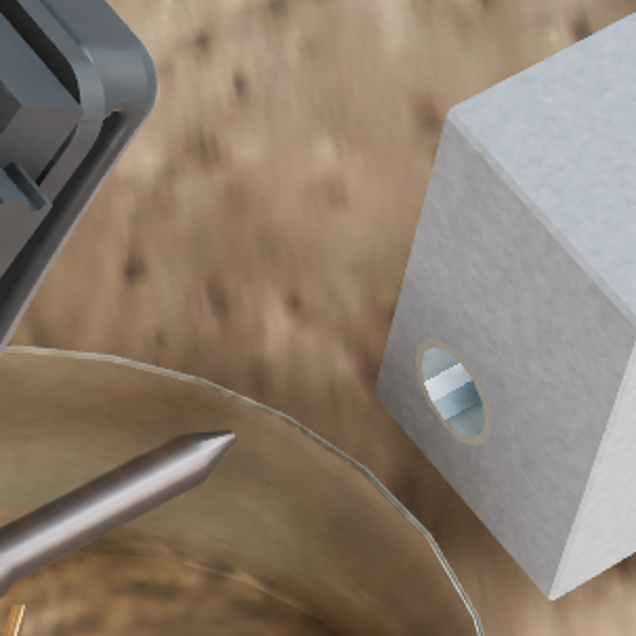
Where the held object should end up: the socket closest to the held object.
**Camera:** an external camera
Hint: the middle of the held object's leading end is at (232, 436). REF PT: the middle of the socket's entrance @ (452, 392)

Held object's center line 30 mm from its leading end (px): (2, 557)
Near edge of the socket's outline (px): (473, 381)
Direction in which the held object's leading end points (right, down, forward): [0.78, -0.41, 0.46]
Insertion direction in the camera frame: [0.78, -0.43, 0.46]
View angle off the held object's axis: 65.1 degrees
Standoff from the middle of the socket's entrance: 28.8 mm
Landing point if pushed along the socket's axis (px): (438, 323)
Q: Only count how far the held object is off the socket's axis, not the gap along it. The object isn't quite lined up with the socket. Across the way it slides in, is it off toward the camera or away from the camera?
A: toward
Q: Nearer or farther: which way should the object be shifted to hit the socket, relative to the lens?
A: Farther
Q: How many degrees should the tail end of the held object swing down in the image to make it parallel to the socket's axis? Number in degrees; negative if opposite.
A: 0.9
